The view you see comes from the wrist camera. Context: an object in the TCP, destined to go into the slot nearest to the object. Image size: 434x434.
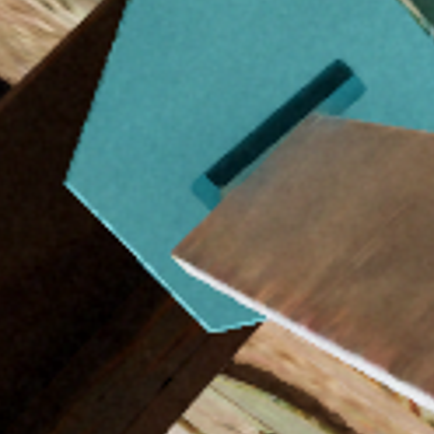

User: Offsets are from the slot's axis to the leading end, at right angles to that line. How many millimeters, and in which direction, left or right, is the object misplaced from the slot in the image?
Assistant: 2.8 mm, left
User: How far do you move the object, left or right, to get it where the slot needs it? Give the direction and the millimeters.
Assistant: 2.8 mm right
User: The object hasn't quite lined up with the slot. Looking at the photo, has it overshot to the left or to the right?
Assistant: It has overshot to the left.
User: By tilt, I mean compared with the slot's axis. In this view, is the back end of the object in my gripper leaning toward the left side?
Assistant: No
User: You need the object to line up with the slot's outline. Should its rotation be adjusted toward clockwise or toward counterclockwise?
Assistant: It should be adjusted toward clockwise.
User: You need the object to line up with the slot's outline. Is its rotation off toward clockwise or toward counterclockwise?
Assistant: It's off toward counterclockwise.
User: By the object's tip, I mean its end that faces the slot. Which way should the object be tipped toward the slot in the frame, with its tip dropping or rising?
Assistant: rising
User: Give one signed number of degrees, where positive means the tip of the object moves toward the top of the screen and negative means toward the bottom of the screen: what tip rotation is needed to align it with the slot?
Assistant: 6
